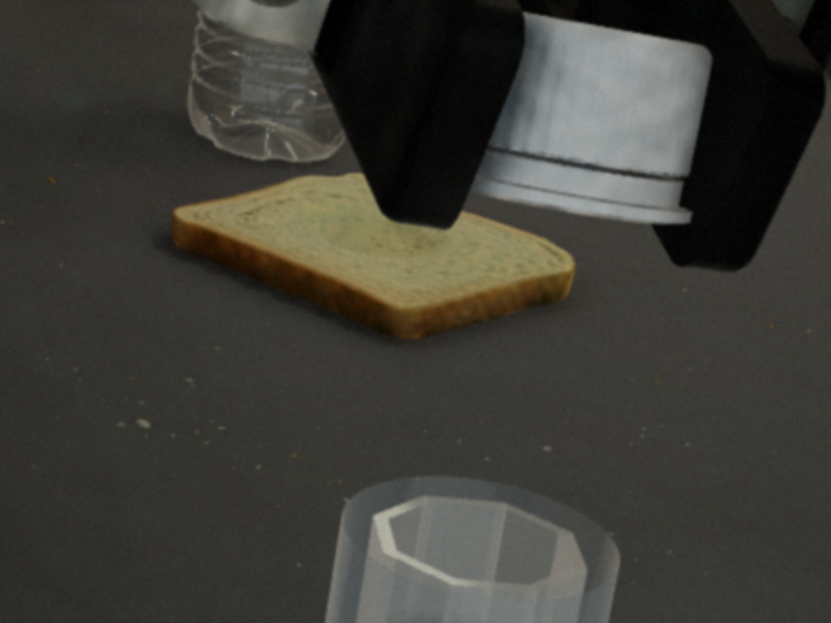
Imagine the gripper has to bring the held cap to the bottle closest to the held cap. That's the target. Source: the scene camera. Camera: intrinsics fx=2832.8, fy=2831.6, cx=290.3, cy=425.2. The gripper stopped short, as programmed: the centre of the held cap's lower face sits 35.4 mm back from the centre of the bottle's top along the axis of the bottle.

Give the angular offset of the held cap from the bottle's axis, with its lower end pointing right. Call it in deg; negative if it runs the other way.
-1
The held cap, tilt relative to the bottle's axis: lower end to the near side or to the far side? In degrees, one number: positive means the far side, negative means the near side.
-14
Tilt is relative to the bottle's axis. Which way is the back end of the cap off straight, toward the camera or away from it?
Away from the camera, by 14°.
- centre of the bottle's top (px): (479, 542)
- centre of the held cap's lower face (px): (542, 199)
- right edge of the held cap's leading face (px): (689, 227)
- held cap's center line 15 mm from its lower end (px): (574, 38)
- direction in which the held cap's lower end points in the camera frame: [-0.18, 0.97, 0.16]
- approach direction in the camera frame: [-0.13, 0.91, 0.38]
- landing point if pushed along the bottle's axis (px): (481, 542)
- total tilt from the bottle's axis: 14°
